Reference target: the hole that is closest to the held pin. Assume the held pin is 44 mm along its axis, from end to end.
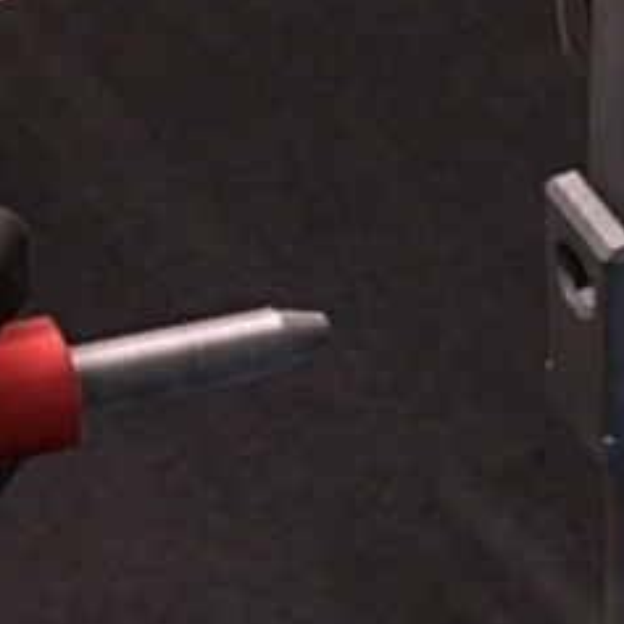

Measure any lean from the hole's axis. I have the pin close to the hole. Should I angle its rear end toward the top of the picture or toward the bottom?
Bottom

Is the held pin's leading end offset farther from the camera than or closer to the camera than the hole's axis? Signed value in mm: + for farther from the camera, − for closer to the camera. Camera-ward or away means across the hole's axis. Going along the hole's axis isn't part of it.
-2.4

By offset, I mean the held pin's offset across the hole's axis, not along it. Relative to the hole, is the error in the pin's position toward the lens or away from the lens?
Toward the lens

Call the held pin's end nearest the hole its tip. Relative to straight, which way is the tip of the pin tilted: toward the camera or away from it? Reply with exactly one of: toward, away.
away

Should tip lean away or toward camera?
toward

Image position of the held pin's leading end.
(326, 329)

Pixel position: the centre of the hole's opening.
(575, 279)

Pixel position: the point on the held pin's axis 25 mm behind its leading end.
(17, 392)

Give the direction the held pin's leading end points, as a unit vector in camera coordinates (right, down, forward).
[0.83, -0.23, 0.51]

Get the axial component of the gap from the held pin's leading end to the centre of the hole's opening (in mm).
22.3 mm

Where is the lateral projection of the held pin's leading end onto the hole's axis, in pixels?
(332, 364)

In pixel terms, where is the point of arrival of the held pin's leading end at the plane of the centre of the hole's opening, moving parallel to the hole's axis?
(573, 244)
